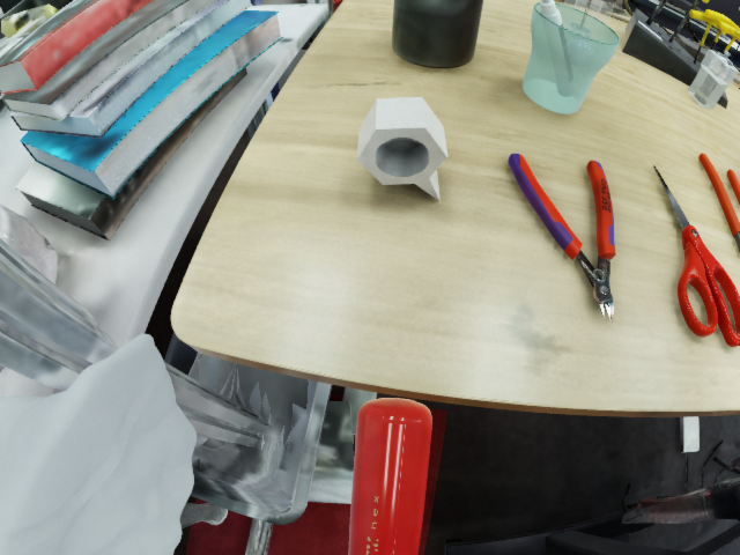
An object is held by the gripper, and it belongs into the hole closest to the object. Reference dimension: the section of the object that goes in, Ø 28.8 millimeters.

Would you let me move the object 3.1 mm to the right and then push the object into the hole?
No. Tilt the object's back end 3 degrees to the right and 15 degrees toward the viewer, pivoting on its leading end. Then make that move, and slide it straight in.
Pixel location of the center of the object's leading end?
[396, 398]
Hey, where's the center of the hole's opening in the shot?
[402, 158]
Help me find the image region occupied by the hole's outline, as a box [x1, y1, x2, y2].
[374, 137, 429, 177]
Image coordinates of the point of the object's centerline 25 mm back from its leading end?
[391, 461]
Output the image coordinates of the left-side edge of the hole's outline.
[374, 158]
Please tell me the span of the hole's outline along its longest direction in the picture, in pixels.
55
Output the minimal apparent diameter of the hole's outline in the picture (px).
40
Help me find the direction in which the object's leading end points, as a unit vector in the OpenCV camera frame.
[0.07, -0.97, 0.22]
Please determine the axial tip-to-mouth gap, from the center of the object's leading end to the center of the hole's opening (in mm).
124.2
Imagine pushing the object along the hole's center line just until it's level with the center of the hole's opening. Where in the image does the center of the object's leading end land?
[396, 157]
